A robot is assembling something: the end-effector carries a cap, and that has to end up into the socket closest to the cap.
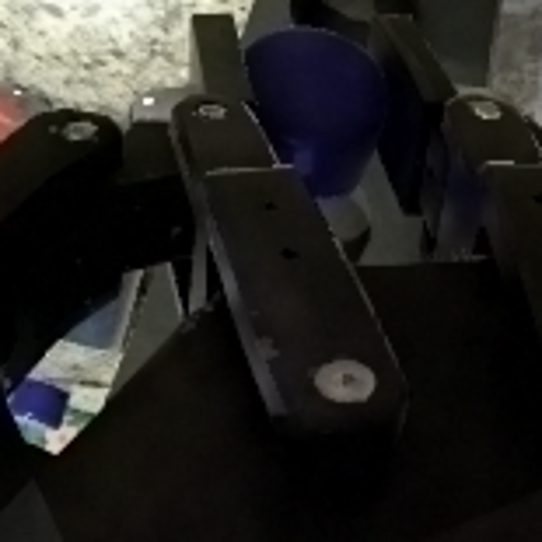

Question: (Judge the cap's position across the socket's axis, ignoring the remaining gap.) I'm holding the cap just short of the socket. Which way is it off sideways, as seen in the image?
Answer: Right.
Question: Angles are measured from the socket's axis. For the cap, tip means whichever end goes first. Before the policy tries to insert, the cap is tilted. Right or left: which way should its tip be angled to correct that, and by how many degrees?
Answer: Right, 18.3 degrees
